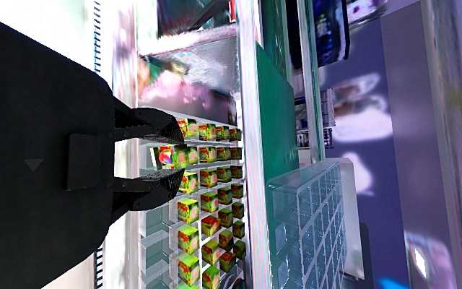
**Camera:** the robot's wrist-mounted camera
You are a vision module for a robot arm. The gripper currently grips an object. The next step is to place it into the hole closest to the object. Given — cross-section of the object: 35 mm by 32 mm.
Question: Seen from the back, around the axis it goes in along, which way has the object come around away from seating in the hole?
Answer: Counterclockwise

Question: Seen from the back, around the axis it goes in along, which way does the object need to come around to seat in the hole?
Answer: Clockwise

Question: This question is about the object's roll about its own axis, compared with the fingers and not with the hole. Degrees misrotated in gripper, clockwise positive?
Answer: -11°

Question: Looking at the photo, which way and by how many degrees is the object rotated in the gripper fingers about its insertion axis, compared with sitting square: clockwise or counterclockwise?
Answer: counterclockwise, 11°

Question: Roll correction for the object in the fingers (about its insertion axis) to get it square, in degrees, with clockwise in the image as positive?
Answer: 11°
